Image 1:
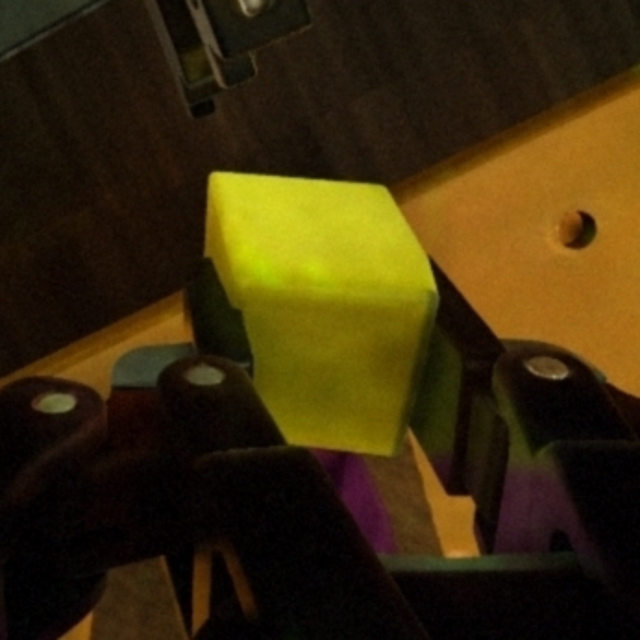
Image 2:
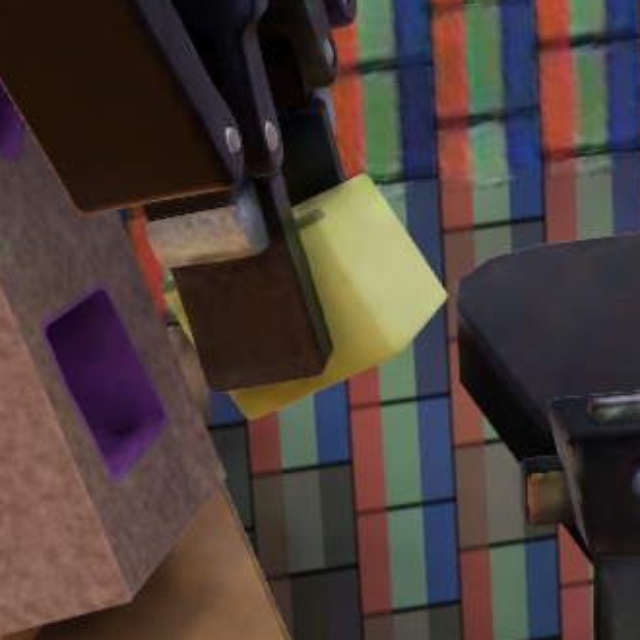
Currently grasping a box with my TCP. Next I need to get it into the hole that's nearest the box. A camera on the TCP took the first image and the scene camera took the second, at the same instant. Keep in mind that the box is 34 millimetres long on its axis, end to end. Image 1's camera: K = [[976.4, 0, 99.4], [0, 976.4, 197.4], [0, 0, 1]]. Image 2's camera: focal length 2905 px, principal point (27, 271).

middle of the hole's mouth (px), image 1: (284, 489)
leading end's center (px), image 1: (292, 386)
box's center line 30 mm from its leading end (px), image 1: (312, 249)
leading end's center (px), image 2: (225, 329)
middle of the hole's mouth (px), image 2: (106, 375)
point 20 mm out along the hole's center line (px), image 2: (203, 346)
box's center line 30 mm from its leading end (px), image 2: (366, 263)
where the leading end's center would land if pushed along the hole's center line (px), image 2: (103, 366)
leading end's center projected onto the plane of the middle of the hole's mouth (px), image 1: (283, 496)
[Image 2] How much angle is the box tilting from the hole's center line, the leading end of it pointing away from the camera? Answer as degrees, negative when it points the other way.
+3
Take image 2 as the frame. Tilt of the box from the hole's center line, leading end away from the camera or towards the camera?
away
